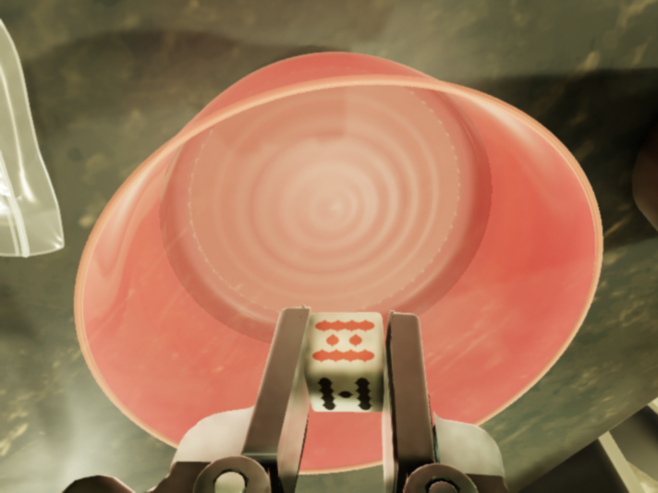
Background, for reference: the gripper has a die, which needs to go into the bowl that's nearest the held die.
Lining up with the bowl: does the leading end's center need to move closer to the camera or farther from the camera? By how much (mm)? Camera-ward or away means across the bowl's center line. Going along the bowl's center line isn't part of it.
0.4 mm farther

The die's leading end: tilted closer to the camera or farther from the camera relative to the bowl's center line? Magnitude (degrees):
6 degrees closer

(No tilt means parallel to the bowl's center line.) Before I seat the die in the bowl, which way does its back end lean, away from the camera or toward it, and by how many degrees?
Away from the camera, by 6 degrees.

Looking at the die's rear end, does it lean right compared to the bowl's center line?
No

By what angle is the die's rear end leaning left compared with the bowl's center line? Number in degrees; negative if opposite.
+13
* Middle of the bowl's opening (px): [353, 322]
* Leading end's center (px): [348, 332]
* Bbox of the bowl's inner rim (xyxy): [81, 84, 597, 470]
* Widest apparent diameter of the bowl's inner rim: 522 px
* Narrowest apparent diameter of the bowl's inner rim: 376 px
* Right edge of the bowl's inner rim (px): [596, 265]
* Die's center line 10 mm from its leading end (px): [346, 370]
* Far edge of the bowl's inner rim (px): [384, 461]
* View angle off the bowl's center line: 46 degrees
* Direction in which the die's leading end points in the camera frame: [0.04, -0.69, 0.72]
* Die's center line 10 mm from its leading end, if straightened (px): [355, 365]
